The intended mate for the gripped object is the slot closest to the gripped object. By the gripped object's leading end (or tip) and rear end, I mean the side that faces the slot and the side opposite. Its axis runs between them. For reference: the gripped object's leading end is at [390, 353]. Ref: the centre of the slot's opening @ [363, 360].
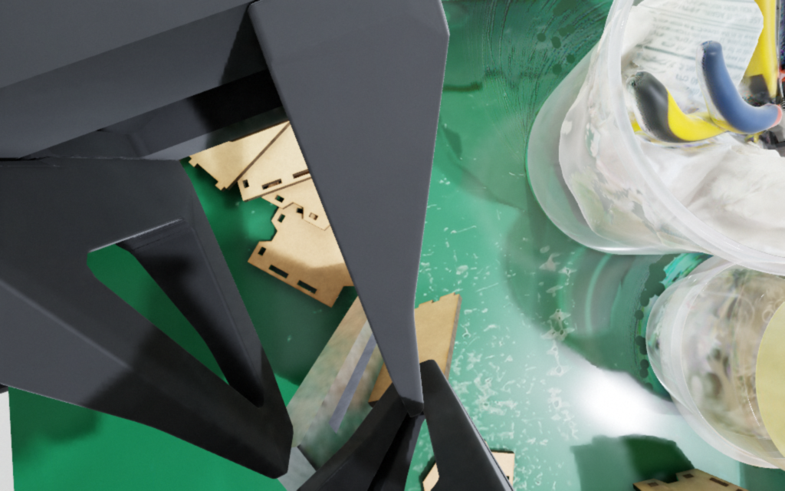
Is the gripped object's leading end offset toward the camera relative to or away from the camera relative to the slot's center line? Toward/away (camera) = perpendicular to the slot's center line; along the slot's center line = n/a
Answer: away
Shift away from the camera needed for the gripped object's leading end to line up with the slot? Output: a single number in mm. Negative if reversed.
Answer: -17.4
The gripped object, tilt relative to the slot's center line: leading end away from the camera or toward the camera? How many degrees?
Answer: away, 3 degrees
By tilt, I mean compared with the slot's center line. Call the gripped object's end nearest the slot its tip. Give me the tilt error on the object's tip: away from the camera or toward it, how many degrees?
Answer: Away from the camera, 3°
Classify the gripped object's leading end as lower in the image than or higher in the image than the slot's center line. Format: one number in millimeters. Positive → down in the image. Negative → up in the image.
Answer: -0.2
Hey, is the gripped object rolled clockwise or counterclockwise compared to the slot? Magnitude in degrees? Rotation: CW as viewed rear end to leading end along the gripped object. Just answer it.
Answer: counterclockwise, 2 degrees
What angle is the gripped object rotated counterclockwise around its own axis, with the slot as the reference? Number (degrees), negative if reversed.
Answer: 2
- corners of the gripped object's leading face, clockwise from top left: [403, 312], [406, 317], [371, 407], [367, 402]
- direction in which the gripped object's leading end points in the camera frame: [-0.81, 0.37, 0.45]
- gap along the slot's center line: 2.2 mm
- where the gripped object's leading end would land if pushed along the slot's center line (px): [385, 354]
